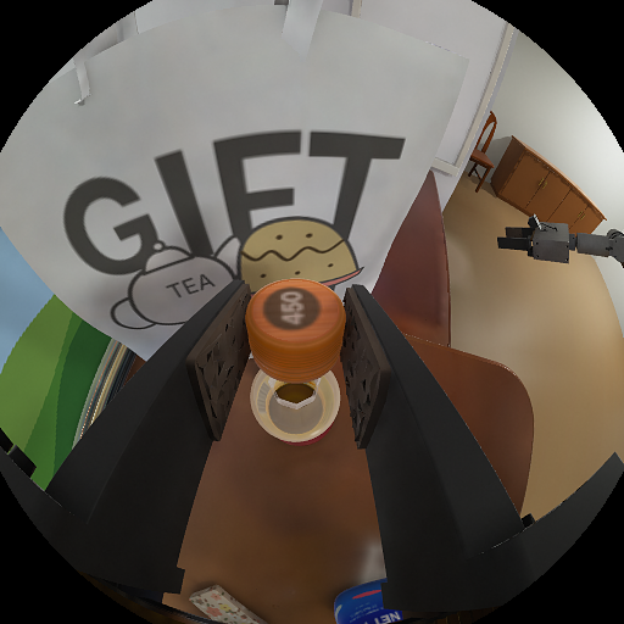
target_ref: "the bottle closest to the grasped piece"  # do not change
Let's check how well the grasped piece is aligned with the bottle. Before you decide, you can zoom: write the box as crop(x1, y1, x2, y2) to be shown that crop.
crop(220, 260, 390, 430)
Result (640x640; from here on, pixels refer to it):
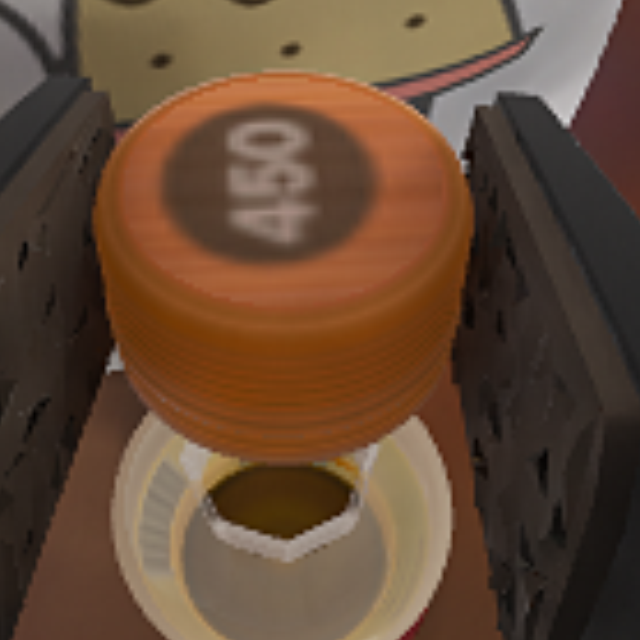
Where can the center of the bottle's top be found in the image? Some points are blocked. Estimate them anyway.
(279, 454)
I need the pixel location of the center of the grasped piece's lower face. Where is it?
(284, 317)
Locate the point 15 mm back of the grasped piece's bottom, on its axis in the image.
(283, 210)
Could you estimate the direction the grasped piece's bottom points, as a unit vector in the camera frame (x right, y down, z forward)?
[-0.05, 0.69, 0.72]
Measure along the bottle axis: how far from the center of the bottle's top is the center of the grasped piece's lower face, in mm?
Hard to tell from nearly end-on: probably 28 to 41 mm. A look from the side would help.
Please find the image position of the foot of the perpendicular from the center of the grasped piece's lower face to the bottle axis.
(277, 368)
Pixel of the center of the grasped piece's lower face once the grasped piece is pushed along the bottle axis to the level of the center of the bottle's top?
(284, 418)
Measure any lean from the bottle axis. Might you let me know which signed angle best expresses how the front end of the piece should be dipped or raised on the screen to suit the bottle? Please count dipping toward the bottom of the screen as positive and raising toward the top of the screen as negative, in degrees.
-16°
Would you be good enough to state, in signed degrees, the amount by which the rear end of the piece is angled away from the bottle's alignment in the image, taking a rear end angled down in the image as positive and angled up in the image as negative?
-16°
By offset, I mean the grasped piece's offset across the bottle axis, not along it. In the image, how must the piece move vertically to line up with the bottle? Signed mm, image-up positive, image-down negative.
-5.1 mm
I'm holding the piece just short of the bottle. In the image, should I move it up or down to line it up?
down
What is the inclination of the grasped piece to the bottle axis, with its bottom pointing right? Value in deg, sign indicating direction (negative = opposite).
1
